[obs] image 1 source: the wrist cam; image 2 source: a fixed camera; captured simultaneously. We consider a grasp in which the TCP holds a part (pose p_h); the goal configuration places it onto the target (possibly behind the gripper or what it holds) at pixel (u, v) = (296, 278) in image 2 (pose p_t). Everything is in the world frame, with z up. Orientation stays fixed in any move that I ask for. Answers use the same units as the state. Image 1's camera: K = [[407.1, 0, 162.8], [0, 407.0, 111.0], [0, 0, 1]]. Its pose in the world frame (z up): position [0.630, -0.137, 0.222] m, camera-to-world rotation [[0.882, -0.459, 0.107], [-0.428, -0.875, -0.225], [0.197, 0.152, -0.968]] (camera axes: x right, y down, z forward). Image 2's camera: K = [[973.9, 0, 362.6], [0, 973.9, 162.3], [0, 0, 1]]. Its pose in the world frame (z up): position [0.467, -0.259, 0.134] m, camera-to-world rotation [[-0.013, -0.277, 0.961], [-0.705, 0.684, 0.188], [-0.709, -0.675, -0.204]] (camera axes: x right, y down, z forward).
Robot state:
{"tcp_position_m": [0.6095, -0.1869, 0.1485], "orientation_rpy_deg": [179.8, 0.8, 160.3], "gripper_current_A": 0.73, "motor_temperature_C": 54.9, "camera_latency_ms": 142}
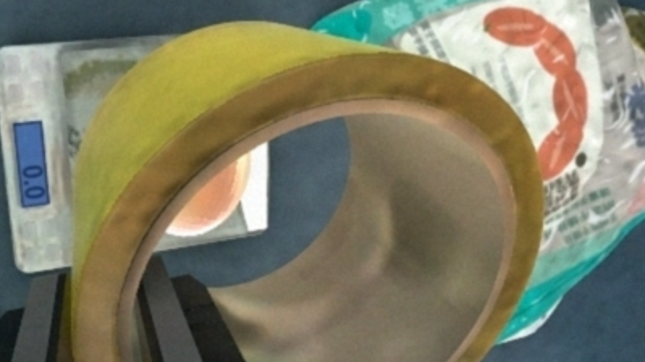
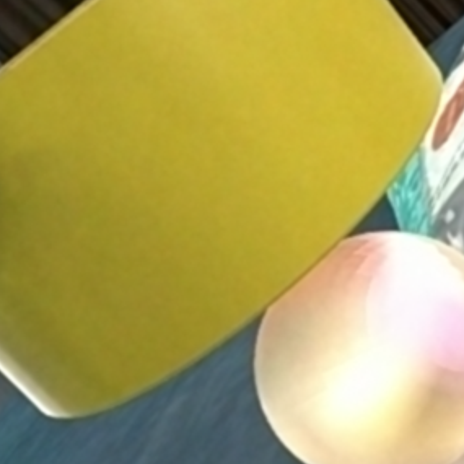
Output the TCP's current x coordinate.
0.6095 m
